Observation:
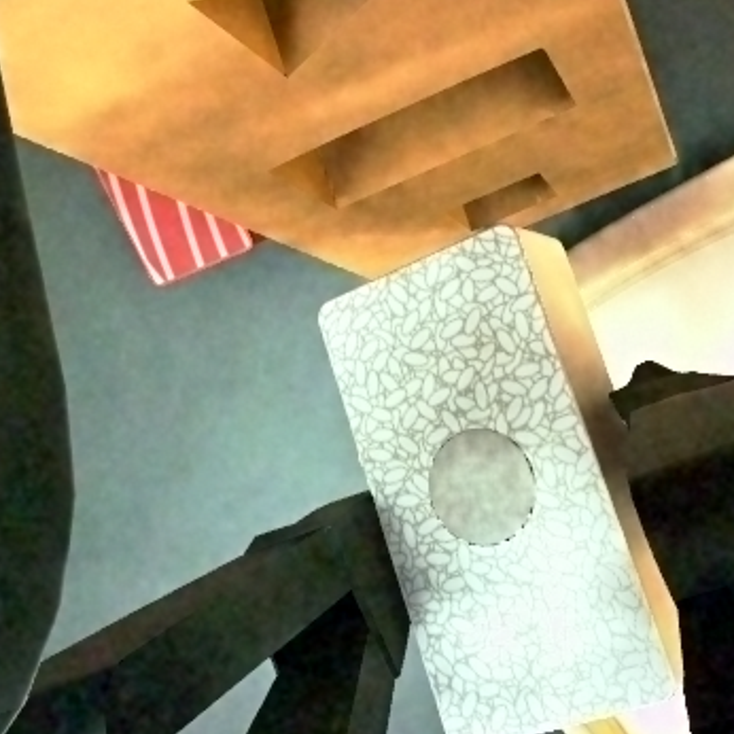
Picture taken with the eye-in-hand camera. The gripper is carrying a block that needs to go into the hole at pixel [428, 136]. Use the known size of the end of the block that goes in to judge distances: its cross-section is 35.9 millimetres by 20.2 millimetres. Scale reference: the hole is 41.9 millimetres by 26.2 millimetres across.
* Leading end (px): (436, 268)
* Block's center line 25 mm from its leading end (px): (486, 417)
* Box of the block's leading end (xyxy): [314, 216, 555, 311]
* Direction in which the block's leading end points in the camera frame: [-0.31, -0.93, 0.18]
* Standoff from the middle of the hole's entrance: 15.1 mm
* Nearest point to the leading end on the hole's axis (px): (461, 230)
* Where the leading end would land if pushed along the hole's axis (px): (407, 181)
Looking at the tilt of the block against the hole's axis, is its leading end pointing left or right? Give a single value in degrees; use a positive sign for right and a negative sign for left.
0
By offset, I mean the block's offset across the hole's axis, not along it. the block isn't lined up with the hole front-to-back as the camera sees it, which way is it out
back, away from the camera
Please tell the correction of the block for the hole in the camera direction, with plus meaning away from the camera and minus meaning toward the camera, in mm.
-15.7 mm
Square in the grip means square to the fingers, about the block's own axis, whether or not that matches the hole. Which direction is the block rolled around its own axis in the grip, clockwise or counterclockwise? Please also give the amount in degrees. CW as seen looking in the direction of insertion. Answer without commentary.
9° counterclockwise
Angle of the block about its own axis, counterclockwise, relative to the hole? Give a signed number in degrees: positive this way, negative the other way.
10
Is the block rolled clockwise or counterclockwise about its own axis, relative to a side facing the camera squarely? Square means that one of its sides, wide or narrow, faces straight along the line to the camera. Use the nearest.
Counterclockwise
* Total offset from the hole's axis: 16.6 mm
